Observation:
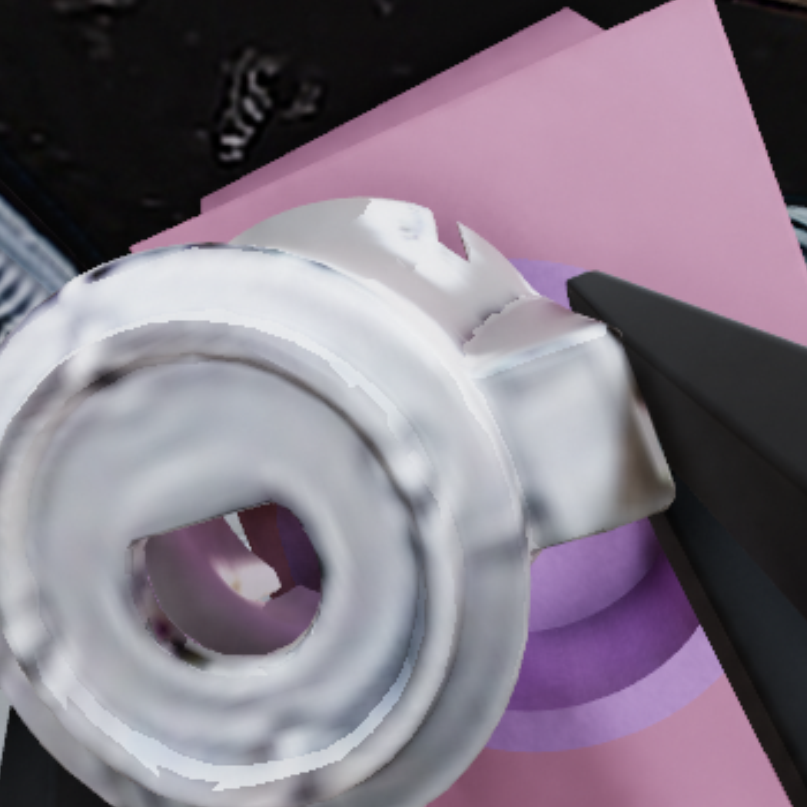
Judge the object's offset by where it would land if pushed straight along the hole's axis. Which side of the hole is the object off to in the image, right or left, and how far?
Left, 26.9 mm
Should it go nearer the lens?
No
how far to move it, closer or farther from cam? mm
farther, 12.0 mm
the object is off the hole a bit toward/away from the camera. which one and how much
toward, 12.0 mm
